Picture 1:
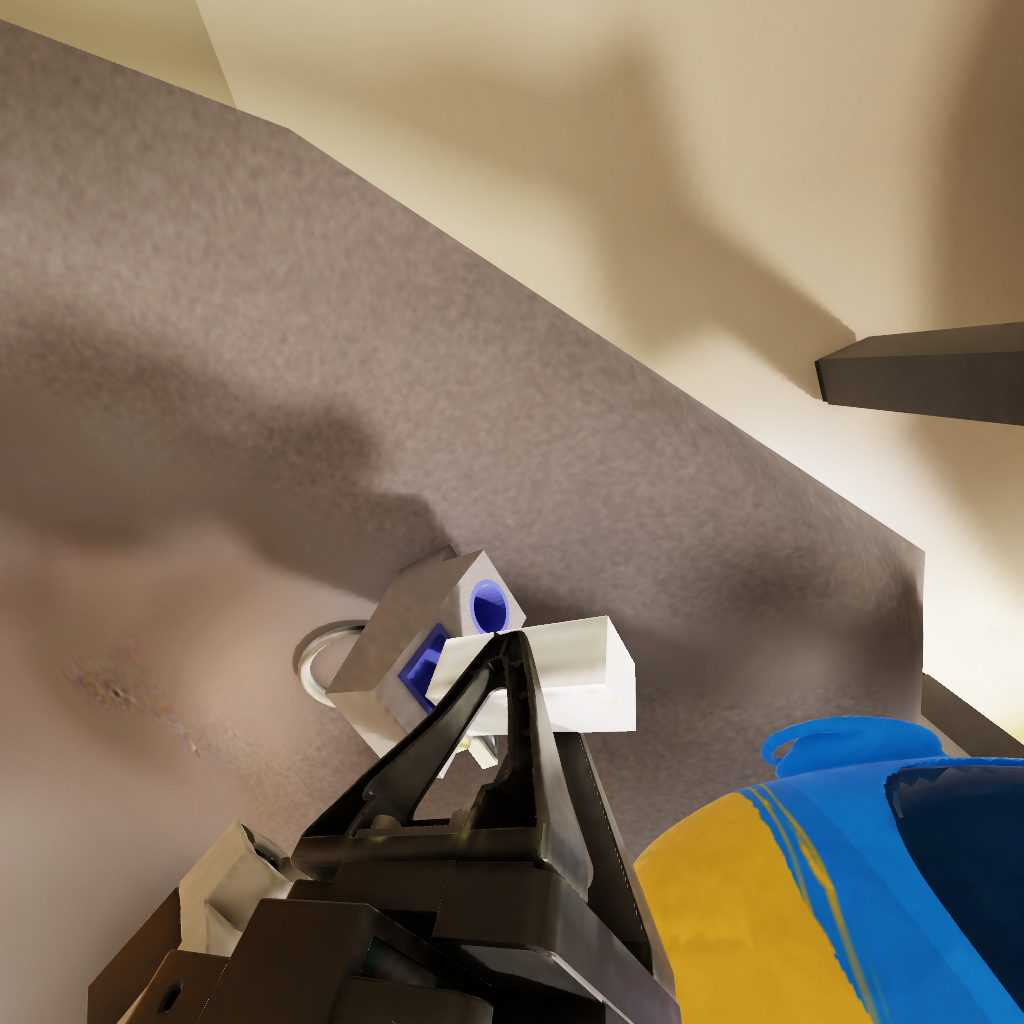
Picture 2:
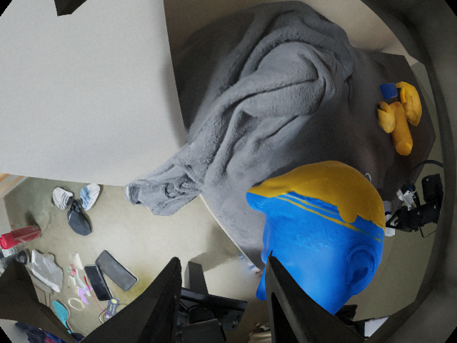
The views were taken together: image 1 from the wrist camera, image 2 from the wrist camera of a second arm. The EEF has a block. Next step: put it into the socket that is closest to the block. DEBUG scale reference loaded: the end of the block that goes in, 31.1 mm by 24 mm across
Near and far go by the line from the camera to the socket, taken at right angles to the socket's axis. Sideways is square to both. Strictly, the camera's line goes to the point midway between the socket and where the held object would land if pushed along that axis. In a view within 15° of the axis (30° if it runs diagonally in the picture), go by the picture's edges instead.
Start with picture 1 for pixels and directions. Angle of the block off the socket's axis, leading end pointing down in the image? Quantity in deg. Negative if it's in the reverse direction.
0
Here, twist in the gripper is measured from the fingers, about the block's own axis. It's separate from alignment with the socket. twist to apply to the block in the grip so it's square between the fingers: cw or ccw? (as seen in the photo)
cw
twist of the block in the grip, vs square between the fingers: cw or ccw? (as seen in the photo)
ccw
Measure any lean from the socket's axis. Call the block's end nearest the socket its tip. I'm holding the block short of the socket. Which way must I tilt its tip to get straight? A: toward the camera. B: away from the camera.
B
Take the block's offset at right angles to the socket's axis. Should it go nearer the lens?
No
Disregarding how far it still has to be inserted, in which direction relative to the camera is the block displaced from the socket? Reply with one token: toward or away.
toward
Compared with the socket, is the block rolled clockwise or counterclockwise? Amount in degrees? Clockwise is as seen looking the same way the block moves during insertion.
counterclockwise, 13°
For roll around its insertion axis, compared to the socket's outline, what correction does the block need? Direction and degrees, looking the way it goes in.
Clockwise 13°
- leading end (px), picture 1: (458, 685)
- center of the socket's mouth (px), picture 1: (445, 680)
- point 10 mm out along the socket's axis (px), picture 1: (462, 679)
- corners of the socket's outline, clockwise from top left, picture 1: (440, 631), (478, 683), (450, 732), (406, 676)
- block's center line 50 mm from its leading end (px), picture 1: (577, 679)
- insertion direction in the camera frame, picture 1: [-0.78, 0.28, 0.56]
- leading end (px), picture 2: (388, 216)
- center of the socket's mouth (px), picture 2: (386, 213)
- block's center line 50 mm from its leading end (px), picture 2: (389, 230)
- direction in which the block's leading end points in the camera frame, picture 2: [0.28, -0.82, 0.50]
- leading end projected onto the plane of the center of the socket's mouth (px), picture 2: (387, 212)
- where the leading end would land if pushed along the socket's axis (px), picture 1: (436, 687)
